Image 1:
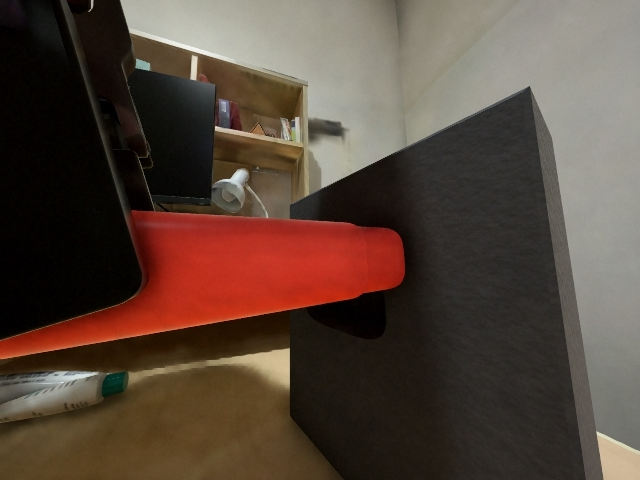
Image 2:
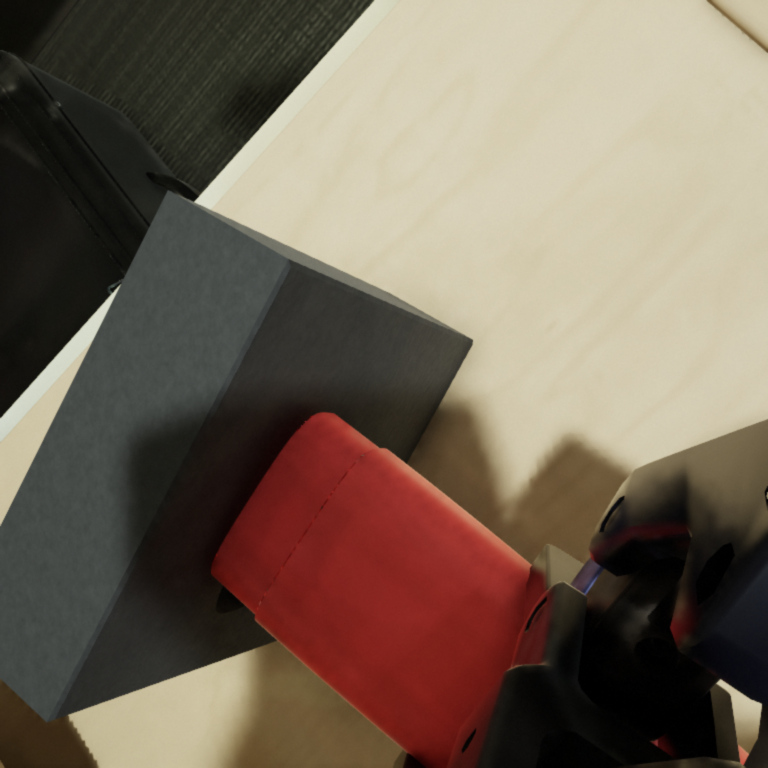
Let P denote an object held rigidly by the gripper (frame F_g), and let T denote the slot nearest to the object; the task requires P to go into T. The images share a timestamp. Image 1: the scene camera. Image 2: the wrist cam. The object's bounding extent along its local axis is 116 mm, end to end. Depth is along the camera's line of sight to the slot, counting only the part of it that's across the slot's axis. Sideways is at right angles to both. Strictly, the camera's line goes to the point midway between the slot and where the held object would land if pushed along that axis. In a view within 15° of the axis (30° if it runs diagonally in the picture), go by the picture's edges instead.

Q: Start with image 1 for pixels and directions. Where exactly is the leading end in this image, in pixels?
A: (352, 259)
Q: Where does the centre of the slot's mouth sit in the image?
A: (336, 301)
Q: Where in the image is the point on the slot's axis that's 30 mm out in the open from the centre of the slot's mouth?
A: (258, 314)
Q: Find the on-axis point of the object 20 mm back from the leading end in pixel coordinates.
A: (297, 262)
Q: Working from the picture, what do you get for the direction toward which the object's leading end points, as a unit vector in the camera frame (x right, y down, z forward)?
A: [0.85, 0.01, 0.52]
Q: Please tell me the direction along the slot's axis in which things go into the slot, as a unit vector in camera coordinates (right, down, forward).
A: [0.80, 0.05, 0.59]
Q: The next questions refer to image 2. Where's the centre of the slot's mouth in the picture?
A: (274, 529)
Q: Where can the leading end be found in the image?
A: (272, 492)
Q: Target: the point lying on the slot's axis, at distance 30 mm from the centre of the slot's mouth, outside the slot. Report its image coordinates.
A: (381, 607)
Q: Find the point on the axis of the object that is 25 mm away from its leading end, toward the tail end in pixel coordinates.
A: (365, 570)
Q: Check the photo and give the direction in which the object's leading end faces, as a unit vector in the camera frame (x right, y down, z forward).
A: [-0.76, -0.57, 0.33]
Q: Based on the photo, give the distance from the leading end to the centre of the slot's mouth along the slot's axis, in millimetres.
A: 2.6
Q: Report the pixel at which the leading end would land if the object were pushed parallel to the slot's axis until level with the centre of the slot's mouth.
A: (262, 486)
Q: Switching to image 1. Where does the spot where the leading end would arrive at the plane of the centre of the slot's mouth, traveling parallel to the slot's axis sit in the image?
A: (358, 259)
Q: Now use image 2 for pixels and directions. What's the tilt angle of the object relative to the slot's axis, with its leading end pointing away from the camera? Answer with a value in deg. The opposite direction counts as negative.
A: -4
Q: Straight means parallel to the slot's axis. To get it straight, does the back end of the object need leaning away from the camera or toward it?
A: Toward the camera
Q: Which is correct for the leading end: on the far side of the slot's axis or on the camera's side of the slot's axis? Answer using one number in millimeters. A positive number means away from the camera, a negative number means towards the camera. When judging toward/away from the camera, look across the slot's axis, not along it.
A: -18.4
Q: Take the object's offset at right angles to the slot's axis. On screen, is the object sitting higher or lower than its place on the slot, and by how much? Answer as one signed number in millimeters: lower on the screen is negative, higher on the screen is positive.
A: +6.0 mm
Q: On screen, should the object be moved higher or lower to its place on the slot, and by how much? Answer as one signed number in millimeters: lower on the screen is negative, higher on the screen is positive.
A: -6.0 mm
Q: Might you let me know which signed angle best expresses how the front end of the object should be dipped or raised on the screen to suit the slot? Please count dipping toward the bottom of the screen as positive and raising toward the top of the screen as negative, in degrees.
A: +4°
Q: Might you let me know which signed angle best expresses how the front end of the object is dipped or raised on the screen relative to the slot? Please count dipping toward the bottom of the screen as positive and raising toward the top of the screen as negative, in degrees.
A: -4°
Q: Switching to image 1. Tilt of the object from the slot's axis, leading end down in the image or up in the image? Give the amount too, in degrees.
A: 1 degree up
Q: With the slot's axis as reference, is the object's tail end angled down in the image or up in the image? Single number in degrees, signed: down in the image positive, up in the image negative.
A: 1
